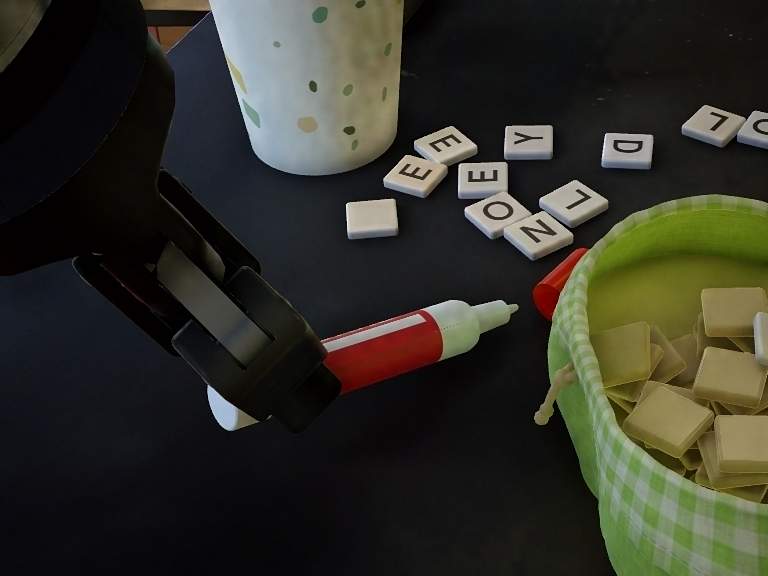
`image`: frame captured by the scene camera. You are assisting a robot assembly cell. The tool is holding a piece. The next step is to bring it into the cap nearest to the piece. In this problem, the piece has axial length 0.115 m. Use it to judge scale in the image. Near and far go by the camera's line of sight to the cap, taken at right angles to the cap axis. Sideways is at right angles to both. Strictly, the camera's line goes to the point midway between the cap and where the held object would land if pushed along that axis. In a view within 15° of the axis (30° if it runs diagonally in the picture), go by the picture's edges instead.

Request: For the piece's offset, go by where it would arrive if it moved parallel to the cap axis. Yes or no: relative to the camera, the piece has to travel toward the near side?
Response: Yes
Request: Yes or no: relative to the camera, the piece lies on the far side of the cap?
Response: Yes
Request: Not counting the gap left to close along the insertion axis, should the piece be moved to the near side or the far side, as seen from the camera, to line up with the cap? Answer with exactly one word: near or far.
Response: near
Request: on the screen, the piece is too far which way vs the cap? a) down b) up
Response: b
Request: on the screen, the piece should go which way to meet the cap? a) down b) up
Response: a
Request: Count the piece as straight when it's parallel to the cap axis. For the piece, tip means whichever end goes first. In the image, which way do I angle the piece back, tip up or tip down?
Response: Tip up
